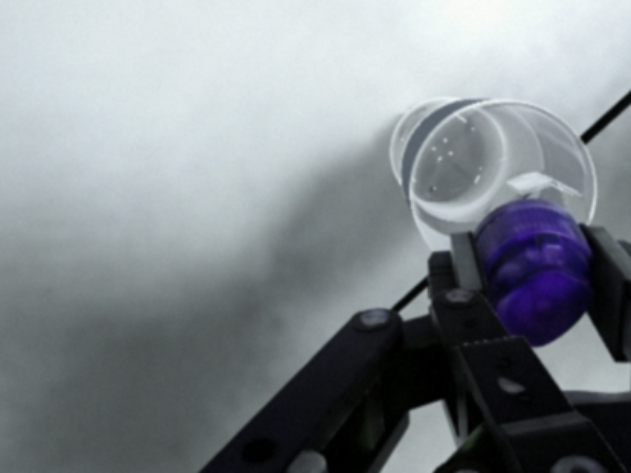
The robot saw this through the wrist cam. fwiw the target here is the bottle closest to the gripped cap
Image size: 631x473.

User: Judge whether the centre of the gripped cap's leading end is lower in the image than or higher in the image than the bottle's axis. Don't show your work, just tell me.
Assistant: lower
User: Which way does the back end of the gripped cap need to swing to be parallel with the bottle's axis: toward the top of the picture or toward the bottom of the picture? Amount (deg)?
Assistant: up, 17 degrees
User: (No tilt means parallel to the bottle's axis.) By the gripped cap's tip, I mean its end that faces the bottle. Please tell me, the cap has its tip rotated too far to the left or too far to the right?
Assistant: Too far to the right.
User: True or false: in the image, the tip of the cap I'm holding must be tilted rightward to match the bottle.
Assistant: False
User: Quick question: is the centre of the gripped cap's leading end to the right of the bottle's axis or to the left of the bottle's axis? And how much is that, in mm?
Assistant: left, 8.9 mm
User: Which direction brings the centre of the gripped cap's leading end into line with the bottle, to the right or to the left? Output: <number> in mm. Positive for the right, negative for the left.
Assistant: 8.9
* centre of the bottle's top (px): x=548, y=224
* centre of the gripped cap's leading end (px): x=524, y=247
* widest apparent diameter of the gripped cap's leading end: 112 px
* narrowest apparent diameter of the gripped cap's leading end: 93 px
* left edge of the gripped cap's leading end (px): x=468, y=246
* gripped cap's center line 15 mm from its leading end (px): x=535, y=277
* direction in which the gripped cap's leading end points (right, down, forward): [0.01, -0.49, 0.87]
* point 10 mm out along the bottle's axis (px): x=559, y=232
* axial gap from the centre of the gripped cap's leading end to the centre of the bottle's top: 7.0 mm
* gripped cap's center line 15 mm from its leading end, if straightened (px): x=541, y=262
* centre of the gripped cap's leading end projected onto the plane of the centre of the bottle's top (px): x=518, y=241
